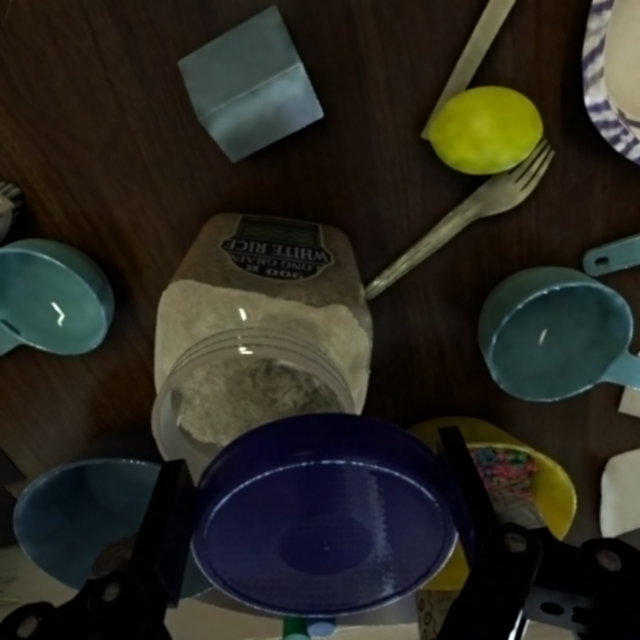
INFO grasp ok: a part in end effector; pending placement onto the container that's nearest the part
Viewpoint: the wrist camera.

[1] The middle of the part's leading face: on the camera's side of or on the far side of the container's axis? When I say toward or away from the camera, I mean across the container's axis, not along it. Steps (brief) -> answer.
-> Leading end at (323, 508), container at (255, 437)
Gap along the axis ≈ 32.0 mm
Pushed straight on, it lands at (320, 446)
Its miss has a component of 8.0 px away from the camera
Scale that way ≈ 1.73 px/mm
Offset = 8.0 / 1.73 = 4.6 mm
So: Far side
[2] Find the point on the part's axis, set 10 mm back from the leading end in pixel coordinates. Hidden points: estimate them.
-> (324, 532)
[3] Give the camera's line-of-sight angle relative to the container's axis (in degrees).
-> 44
